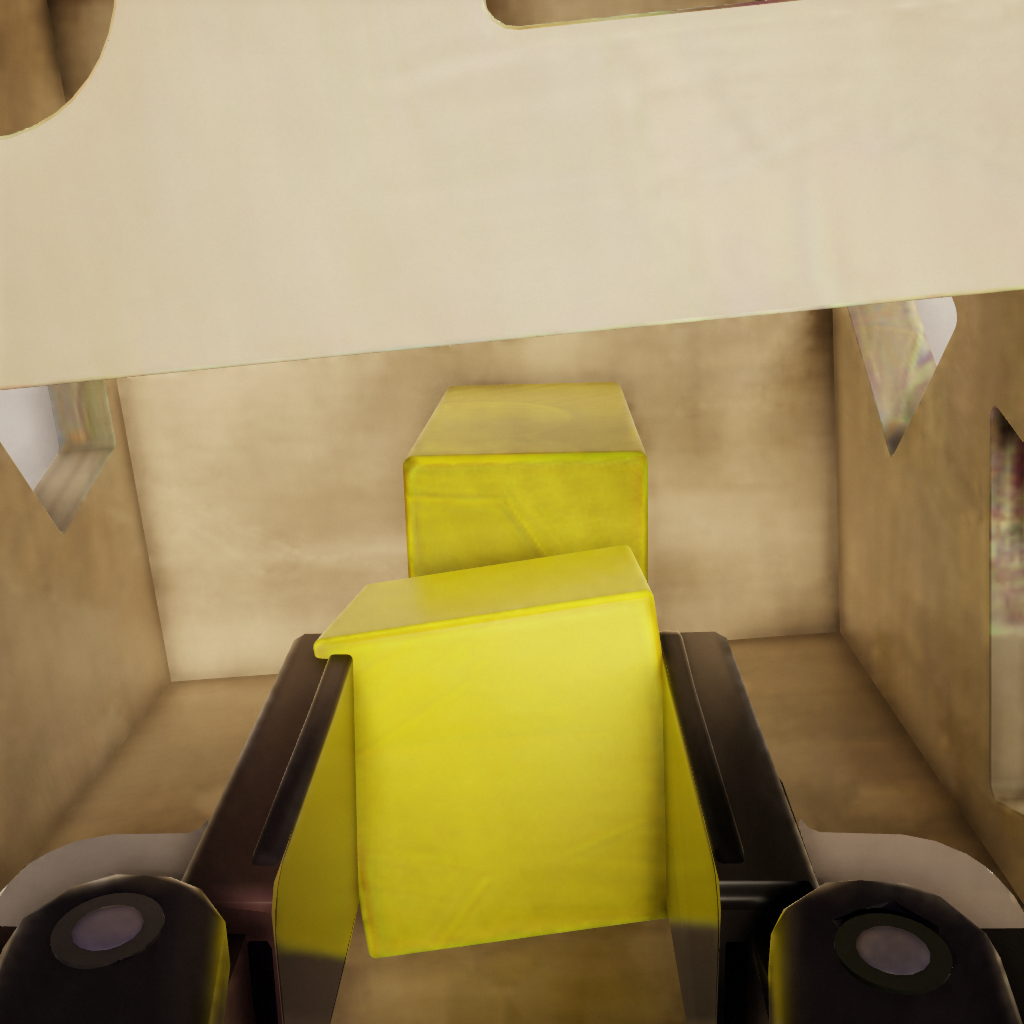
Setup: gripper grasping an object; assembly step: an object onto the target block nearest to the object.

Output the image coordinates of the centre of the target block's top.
(527, 572)
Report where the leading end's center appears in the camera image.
(516, 692)
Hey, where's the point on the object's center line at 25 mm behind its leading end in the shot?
(509, 769)
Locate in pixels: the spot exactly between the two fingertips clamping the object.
(515, 732)
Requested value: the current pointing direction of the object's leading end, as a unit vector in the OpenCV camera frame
[0.03, -0.12, 0.99]
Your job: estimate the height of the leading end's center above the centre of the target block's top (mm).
15.0 mm
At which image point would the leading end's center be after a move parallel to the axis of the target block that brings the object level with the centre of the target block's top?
(520, 642)
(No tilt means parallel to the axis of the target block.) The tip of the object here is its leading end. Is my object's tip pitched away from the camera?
Yes.
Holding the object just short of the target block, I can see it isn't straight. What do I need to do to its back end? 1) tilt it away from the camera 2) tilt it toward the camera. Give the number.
1
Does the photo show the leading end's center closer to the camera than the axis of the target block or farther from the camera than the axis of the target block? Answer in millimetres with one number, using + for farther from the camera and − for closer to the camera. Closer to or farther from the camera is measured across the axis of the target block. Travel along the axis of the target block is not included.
9.0
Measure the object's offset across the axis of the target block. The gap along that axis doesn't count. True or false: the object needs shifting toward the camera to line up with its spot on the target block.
True
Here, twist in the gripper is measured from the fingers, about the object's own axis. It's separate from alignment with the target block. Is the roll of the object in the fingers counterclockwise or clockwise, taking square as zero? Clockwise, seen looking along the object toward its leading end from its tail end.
counterclockwise
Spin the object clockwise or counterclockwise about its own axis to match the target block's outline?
clockwise
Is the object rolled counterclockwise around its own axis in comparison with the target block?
yes
